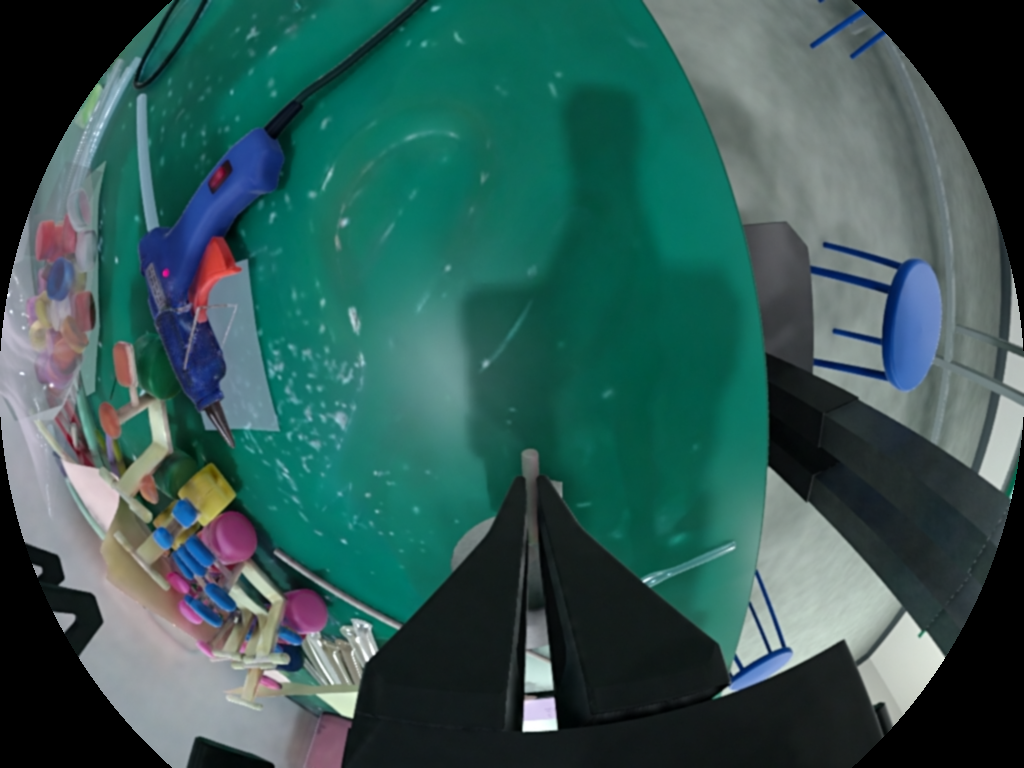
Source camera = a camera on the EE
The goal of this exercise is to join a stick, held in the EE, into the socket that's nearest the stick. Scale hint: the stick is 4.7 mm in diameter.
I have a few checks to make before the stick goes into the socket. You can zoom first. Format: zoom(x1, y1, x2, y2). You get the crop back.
zoom(480, 460, 620, 600)
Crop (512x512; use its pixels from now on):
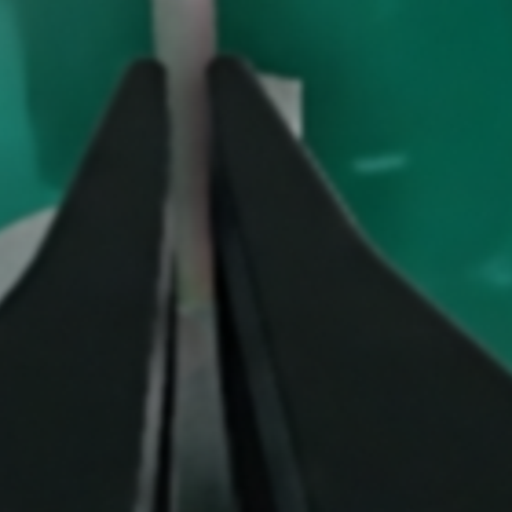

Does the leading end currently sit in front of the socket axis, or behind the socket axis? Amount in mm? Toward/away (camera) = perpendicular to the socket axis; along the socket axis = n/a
behind, 2.2 mm

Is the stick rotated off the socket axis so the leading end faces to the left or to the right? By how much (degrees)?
left, 1°

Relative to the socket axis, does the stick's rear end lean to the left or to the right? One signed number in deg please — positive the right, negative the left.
1

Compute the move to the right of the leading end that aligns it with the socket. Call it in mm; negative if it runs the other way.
-4.3

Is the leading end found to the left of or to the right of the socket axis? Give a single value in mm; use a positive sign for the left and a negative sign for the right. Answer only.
-4.3

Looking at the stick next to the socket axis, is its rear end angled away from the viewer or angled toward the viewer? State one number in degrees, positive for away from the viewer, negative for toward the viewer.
-5

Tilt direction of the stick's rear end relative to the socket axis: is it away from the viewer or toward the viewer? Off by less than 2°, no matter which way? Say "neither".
toward
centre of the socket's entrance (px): [152, 346]
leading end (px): [193, 292]
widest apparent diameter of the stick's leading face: 50 px
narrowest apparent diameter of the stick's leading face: 36 px
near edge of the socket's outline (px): [155, 386]
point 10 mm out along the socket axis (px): [145, 273]
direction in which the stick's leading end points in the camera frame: [0.06, 0.91, 0.40]
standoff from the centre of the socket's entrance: 4.9 mm
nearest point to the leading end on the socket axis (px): [149, 311]
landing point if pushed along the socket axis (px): [195, 327]
